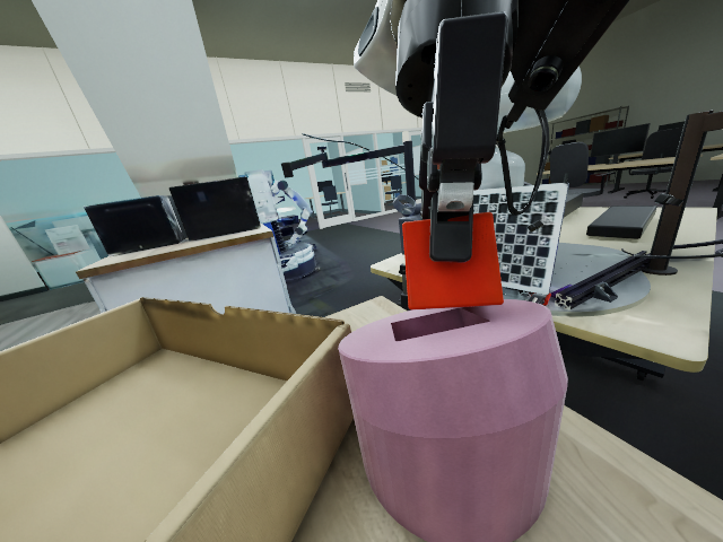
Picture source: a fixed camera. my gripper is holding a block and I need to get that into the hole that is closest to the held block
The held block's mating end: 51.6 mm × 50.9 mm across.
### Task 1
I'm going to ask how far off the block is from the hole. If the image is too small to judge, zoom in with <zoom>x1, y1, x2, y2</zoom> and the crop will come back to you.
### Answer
<zoom>320, 160, 600, 440</zoom>
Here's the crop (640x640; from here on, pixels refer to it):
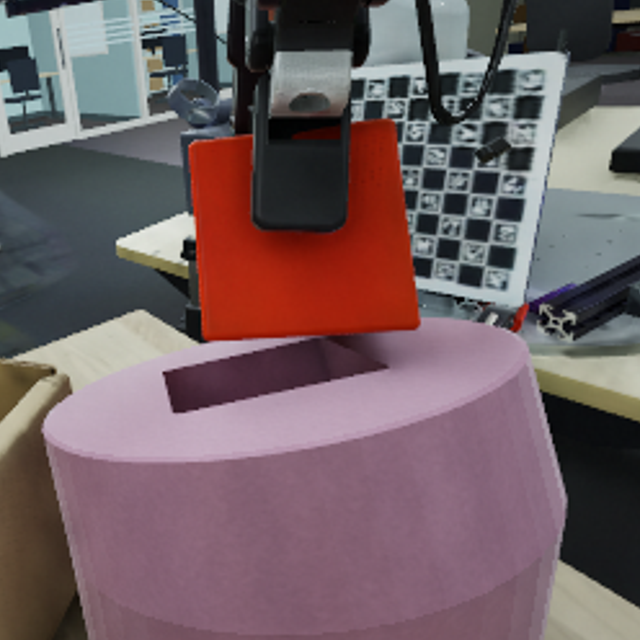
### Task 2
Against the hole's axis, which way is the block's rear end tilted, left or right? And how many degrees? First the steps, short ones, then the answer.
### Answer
Leading end at x=295, y=333
20 mm back along its center line: x=287, y=263
If it were straight, that would be at x=278, y=265
The difference has a component of 9.6 px right
At about 3.63 px/mm, that's 9.6 / 3.63 = 2.6 mm
Its rear end leans asin(2.6 / 20) = 7° that way, so its leading end points left
Answer: Right, 7 deg
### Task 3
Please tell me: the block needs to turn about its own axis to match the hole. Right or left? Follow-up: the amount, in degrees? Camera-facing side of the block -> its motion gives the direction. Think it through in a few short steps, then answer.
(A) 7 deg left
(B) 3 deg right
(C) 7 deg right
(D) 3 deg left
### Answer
Across its leading end, its midline runs from x=205, y=338 to x=390, y=327
Matched to the hole, that would run from x=205, y=338 to x=386, y=327
So it's rolled about 7° left
Answer: C
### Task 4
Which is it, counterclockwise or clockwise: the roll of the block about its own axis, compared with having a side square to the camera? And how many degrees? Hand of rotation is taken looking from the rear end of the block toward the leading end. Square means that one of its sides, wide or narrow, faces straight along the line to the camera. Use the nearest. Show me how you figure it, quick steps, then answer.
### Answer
Across its leading end, its midline runs from x=205, y=338 to x=390, y=327
Square to the camera, that would run from x=206, y=337 to x=393, y=327
So it's rolled about 7° counterclockwise
Answer: Counterclockwise, 7 deg
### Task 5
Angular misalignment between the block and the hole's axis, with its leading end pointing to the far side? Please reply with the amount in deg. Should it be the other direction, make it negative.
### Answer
-8
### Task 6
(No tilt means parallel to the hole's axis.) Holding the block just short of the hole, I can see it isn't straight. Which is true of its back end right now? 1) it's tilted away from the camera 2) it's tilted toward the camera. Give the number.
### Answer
1
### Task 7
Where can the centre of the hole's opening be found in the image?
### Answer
x=257, y=369
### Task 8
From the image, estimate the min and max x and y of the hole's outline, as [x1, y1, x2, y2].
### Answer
[162, 336, 392, 415]
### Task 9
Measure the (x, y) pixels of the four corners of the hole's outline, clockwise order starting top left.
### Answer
x=162, y=371, x=319, y=336, x=392, y=367, x=172, y=415
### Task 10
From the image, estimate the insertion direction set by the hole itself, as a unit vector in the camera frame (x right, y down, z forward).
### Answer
[0.23, 0.97, -0.03]
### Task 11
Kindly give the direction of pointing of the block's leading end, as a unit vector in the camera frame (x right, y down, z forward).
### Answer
[0.07, 0.99, -0.12]
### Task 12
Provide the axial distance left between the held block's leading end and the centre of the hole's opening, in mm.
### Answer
7.6 mm
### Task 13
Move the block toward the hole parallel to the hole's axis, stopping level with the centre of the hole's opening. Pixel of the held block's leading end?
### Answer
x=301, y=359
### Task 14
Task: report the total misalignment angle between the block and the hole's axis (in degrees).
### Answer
11 deg
